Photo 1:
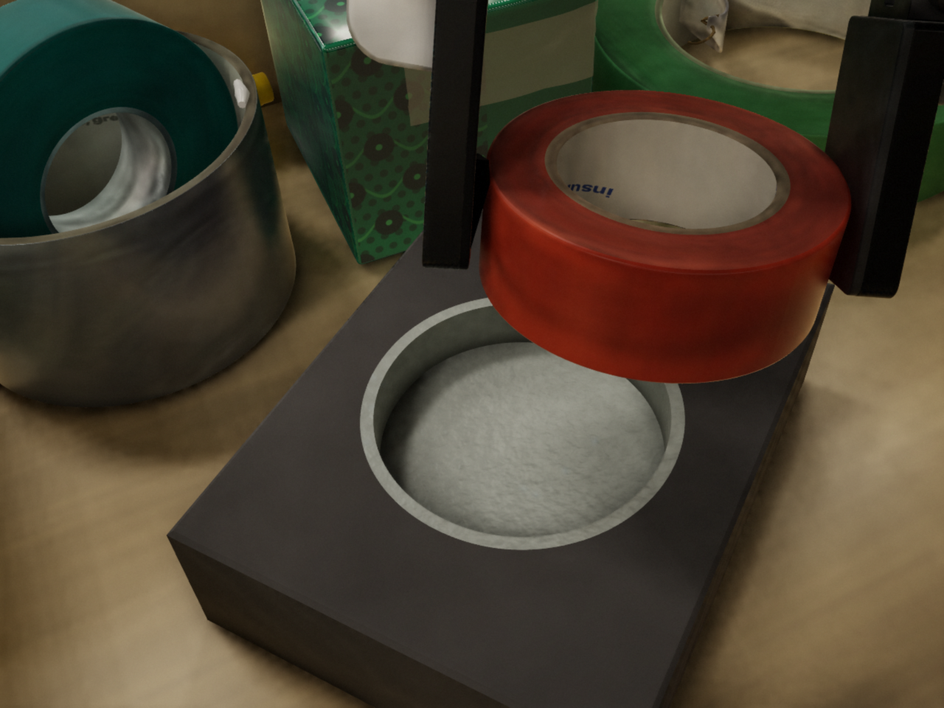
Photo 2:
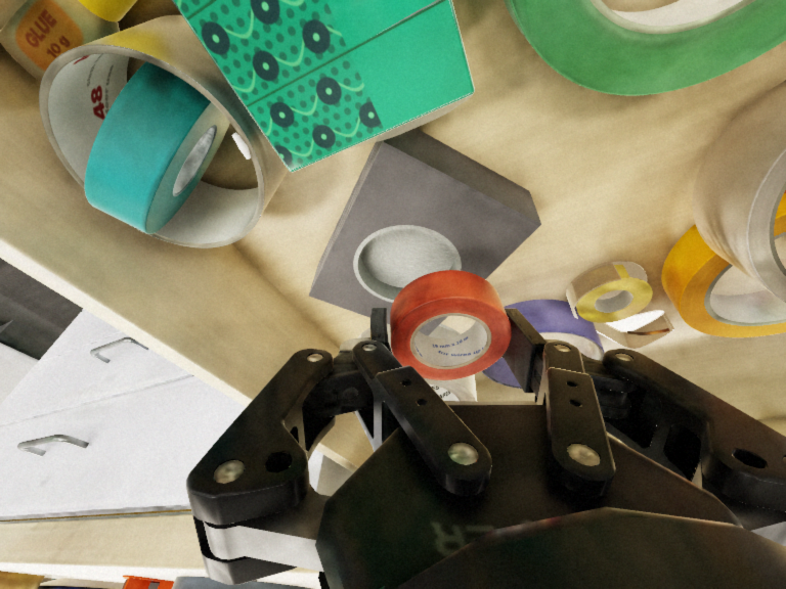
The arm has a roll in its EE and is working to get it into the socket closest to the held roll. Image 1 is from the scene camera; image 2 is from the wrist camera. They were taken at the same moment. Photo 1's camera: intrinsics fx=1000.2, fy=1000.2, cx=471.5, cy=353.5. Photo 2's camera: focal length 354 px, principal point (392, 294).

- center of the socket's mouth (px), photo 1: (521, 408)
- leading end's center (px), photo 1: (646, 274)
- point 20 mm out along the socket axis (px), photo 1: (521, 333)
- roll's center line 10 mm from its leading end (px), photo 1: (656, 220)
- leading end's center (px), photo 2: (444, 314)
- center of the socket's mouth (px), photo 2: (406, 269)
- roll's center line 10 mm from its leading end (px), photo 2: (447, 329)
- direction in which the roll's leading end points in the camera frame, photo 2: [-0.01, -0.63, 0.78]
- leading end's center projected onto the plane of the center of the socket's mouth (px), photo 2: (442, 269)
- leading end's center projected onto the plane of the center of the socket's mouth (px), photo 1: (629, 403)
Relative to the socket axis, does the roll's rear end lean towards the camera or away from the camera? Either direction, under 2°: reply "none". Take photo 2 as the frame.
towards
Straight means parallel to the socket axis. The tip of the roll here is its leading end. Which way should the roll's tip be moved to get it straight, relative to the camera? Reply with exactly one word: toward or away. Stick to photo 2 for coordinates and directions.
toward
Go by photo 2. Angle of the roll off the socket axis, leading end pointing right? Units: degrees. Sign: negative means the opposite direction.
-5
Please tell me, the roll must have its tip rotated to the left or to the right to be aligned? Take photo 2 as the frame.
To the right.
